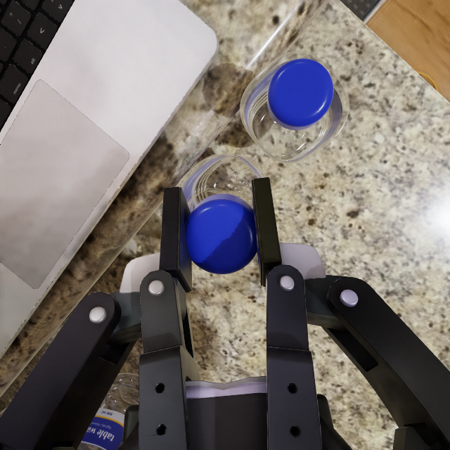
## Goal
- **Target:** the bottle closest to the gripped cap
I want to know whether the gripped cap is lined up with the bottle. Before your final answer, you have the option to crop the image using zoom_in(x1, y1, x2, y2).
zoom_in(150, 150, 320, 320)
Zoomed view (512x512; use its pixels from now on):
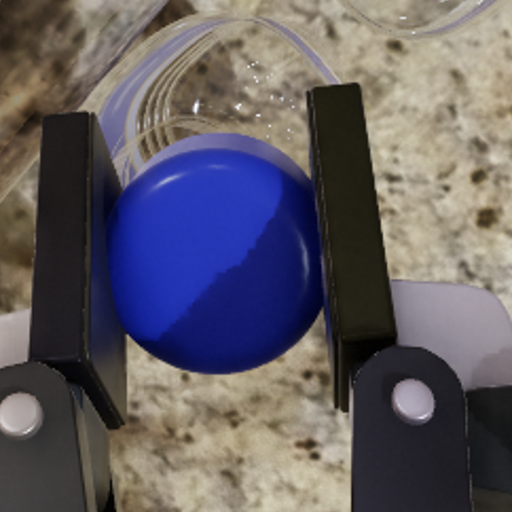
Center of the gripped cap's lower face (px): (221, 237)
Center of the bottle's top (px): (172, 197)
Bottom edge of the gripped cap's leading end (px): (221, 339)
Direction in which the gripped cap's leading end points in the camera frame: [0.05, -0.20, 0.98]
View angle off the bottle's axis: 15°
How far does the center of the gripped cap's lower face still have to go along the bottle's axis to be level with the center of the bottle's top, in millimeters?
Can't tell exactly from nearly end-on: probably 25 to 43 mm. A look from the side would settle it.
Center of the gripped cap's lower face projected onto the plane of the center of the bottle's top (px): (247, 201)
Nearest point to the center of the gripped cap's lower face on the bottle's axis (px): (132, 231)
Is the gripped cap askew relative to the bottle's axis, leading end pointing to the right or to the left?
Left
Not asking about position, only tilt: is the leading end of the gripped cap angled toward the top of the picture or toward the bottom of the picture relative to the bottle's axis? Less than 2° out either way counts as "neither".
neither
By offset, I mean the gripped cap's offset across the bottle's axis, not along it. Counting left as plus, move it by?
13 mm
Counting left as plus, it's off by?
-13 mm
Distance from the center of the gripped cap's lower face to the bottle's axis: 13 mm
